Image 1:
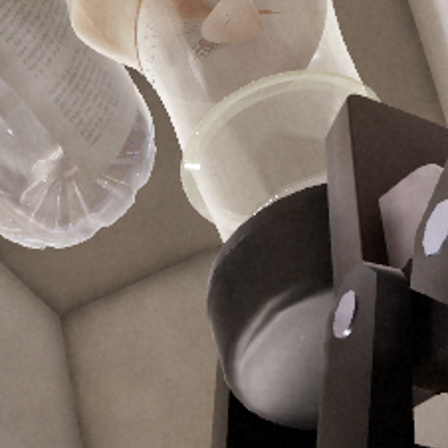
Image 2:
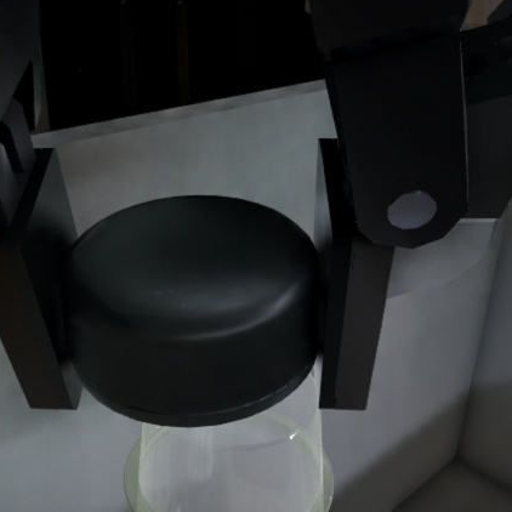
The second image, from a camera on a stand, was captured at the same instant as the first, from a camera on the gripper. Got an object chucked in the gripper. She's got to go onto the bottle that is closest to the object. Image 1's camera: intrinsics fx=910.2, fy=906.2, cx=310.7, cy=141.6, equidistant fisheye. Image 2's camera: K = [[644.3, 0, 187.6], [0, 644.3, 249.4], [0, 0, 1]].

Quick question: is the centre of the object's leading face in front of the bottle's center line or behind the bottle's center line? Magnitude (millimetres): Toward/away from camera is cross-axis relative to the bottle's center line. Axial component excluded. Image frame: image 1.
In front, 8.2 mm

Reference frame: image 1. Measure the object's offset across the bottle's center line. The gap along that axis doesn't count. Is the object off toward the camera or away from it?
toward

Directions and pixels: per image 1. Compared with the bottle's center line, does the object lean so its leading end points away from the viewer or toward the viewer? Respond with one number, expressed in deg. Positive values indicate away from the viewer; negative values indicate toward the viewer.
+6.5

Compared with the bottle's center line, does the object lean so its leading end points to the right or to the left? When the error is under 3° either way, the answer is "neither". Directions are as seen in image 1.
Right

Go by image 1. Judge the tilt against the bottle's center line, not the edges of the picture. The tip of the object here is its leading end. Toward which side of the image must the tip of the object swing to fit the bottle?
Left

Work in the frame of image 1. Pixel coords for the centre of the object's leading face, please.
(336, 276)

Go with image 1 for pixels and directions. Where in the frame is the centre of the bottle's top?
(321, 237)

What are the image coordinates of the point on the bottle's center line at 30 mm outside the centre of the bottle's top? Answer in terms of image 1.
(382, 385)

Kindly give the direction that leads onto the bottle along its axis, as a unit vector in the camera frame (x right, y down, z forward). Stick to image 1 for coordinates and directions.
[-0.29, -0.67, 0.68]

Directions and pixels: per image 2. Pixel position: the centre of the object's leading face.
(193, 334)

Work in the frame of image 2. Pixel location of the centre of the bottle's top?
(232, 386)

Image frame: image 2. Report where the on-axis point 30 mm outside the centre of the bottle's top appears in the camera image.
(235, 231)

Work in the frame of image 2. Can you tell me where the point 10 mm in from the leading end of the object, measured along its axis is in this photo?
(189, 284)

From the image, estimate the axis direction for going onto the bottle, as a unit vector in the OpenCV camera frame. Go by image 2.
[0.01, 0.90, 0.43]

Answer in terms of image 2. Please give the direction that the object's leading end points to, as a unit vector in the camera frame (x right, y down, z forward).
[0.07, 0.84, 0.54]

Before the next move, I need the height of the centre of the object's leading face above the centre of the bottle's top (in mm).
14.1 mm

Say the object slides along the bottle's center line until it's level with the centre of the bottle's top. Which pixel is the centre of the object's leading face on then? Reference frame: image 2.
(194, 404)

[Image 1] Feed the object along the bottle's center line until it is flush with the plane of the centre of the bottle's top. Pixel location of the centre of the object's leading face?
(309, 209)

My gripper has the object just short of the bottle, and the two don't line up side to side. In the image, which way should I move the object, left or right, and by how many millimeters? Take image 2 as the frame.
Right, 6.4 mm

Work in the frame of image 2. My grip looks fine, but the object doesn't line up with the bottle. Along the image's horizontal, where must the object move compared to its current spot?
To the right of it.
